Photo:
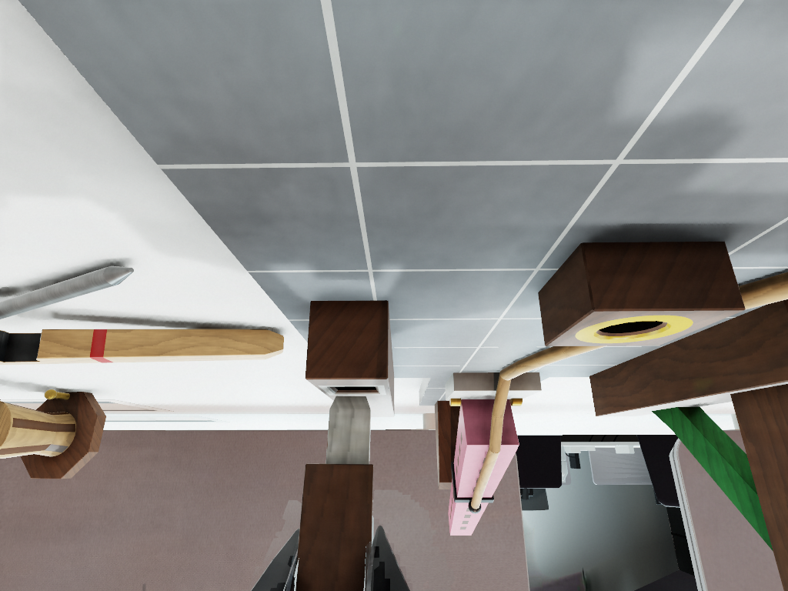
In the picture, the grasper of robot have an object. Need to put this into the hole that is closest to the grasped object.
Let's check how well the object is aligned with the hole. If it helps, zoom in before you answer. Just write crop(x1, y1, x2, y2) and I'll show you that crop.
crop(230, 290, 500, 560)
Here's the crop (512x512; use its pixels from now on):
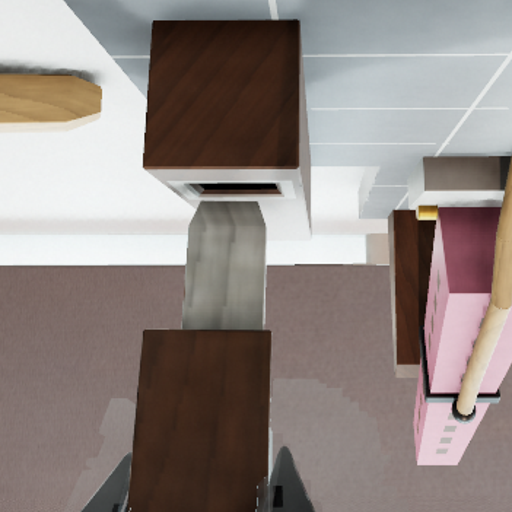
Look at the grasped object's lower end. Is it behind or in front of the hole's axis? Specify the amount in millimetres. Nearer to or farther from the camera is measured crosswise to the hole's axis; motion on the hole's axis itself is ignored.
2.1 mm behind
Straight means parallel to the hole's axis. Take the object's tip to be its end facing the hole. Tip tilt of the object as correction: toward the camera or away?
As correction, the tip should be tilted 5° toward the camera.
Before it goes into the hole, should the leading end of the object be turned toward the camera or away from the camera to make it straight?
toward
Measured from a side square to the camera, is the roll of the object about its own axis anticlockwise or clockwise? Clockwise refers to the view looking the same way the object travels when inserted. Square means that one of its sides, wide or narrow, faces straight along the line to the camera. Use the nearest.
anticlockwise
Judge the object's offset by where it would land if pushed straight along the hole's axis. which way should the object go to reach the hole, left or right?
right
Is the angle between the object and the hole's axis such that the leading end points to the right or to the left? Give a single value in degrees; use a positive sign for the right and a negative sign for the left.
+1
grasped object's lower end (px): [230, 208]
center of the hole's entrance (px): [236, 190]
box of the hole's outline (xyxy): [186, 183, 280, 197]
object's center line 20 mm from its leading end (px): [223, 369]
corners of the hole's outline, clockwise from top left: [186, 183], [275, 183], [280, 196], [201, 197]
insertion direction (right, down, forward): [0.00, -0.94, 0.35]
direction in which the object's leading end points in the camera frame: [0.01, -0.90, 0.43]
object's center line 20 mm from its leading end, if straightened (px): [225, 369]
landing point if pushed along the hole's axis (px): [231, 192]
